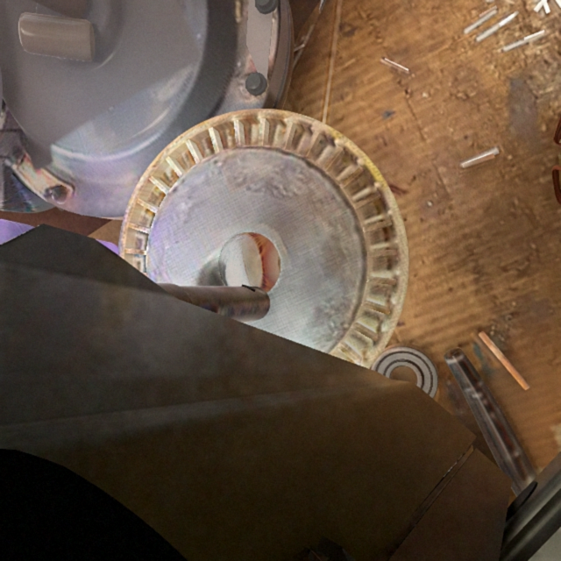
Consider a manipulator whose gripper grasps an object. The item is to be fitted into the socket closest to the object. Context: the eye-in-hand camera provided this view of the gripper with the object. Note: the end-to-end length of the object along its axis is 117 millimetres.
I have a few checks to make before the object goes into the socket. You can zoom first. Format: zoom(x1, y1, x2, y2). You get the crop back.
zoom(180, 130, 450, 400)
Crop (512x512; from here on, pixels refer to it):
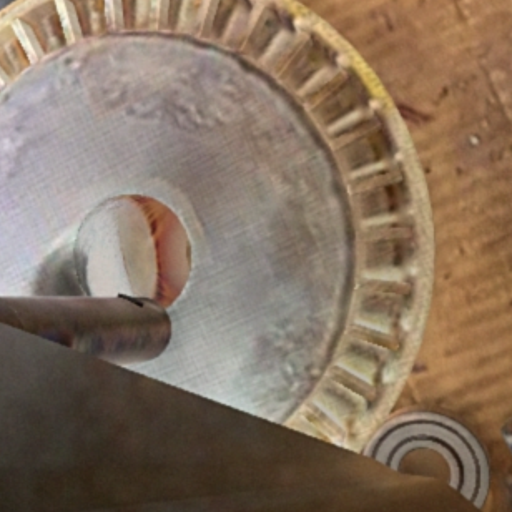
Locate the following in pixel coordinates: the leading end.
(141, 329)
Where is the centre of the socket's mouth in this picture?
(131, 257)
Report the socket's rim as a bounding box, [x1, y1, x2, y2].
[73, 194, 191, 319]
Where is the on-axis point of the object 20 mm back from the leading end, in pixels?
(106, 332)
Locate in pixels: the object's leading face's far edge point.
(111, 334)
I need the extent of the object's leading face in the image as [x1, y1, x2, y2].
[111, 296, 172, 361]
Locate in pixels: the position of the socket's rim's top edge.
(120, 194)
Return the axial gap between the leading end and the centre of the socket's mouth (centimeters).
0.29
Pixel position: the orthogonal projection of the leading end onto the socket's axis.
(126, 257)
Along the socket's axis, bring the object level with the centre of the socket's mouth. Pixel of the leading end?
(145, 327)
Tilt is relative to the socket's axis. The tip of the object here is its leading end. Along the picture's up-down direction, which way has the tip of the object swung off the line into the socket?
Downward
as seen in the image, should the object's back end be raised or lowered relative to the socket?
it should be lowered.
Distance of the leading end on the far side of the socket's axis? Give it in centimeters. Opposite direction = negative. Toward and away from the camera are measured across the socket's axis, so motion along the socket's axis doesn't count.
-0.03
